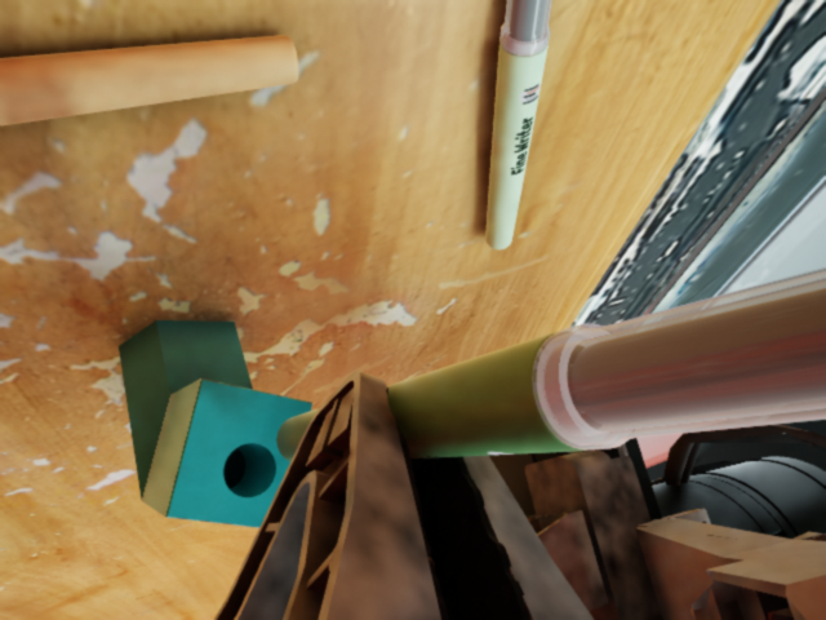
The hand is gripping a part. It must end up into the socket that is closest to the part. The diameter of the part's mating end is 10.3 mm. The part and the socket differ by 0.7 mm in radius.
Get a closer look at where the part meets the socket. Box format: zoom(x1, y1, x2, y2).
zoom(200, 340, 380, 520)
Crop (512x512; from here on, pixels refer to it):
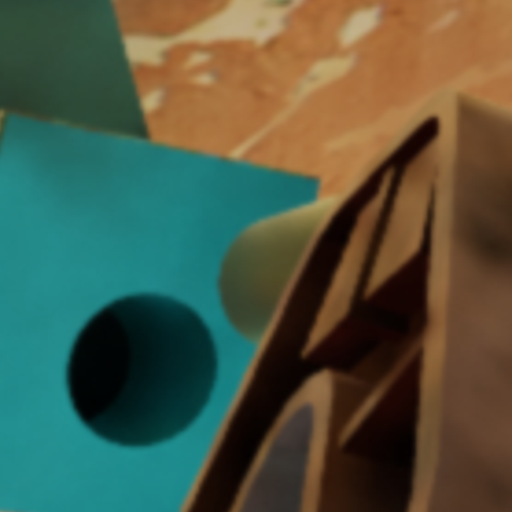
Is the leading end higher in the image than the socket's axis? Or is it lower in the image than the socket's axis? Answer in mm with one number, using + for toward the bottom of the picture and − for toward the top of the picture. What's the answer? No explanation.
-6.5
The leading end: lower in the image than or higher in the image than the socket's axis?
Higher
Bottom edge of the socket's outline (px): (137, 447)
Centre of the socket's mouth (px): (143, 369)
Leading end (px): (276, 283)
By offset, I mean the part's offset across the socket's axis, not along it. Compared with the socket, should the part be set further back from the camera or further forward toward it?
Further forward
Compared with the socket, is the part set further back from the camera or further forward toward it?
Further back
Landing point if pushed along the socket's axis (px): (215, 286)
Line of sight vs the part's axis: 20°
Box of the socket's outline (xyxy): [67, 293, 216, 446]
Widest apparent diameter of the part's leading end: 132 px
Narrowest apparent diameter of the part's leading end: 123 px
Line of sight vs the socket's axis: 15°
